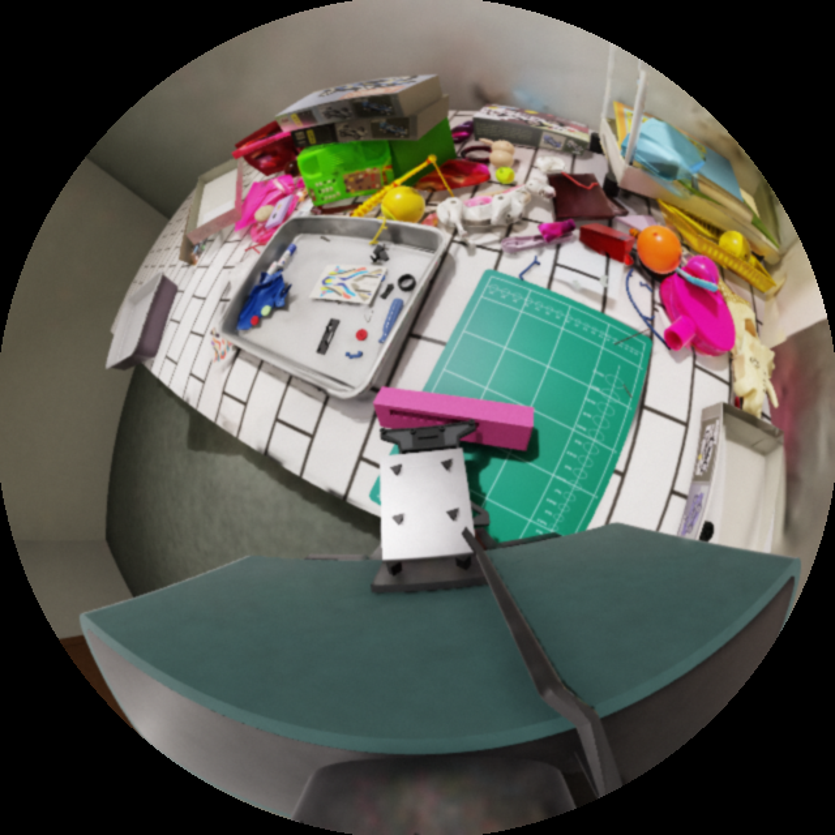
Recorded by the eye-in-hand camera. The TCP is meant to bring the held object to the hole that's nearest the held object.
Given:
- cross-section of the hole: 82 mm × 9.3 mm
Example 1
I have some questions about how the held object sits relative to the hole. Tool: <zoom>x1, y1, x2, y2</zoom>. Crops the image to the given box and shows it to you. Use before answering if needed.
<zoom>330, 300, 530, 500</zoom>
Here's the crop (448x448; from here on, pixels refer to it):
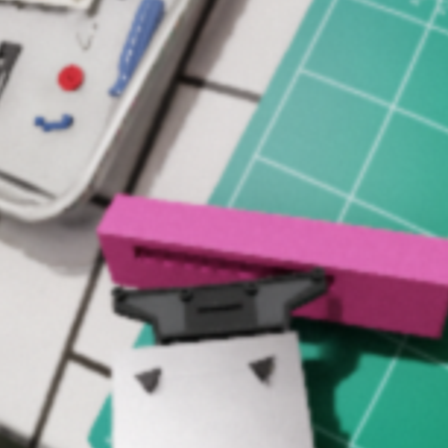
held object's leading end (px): [217, 281]
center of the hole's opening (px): [230, 267]
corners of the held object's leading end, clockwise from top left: [112, 286], [323, 265], [322, 276], [115, 296]
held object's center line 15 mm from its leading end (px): [220, 313]
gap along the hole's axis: 15.9 mm
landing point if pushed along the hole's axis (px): [229, 250]
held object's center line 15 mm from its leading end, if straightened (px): [206, 313]

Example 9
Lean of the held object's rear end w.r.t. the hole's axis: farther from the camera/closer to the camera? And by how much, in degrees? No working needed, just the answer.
5 degrees closer

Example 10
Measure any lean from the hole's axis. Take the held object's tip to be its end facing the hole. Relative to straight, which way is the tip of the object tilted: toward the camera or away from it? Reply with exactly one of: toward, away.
away

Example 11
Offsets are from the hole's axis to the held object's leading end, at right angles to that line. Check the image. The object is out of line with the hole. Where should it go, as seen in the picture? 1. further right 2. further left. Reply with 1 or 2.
1

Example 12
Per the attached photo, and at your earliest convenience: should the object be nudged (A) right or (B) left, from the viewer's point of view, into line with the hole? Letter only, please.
A

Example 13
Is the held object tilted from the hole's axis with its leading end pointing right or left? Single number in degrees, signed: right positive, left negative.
-18

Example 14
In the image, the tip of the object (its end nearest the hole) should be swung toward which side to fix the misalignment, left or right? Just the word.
right

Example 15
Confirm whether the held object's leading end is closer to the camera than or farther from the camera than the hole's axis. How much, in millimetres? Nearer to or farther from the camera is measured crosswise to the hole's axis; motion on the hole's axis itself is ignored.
9.5 mm closer

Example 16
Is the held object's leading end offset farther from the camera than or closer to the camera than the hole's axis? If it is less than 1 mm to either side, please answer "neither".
closer
